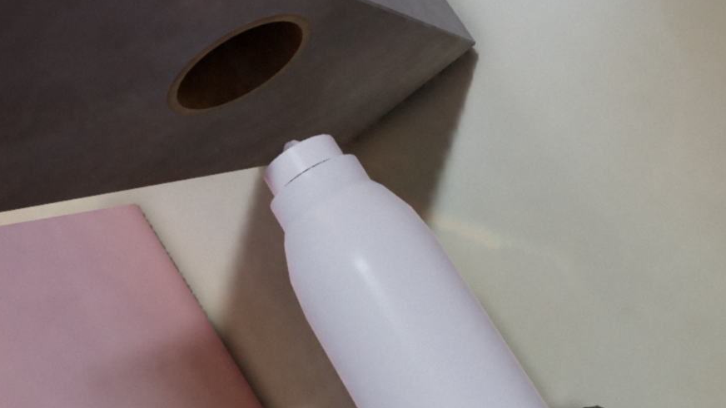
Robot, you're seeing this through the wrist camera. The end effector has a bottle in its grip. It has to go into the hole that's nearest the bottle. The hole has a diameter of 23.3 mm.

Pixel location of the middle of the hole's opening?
(242, 67)

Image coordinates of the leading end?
(288, 142)

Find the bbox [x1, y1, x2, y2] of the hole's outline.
[176, 21, 302, 109]

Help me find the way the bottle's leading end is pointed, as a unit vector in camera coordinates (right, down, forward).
[-0.53, -0.82, 0.23]

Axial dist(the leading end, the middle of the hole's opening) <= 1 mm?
no

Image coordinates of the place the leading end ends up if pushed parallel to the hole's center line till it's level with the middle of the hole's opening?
(241, 67)

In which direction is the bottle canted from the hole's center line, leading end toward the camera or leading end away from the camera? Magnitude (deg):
6° away

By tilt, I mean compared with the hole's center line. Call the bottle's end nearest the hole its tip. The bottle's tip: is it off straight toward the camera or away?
Away, by 6°.

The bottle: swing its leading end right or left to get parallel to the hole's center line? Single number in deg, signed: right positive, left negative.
-1
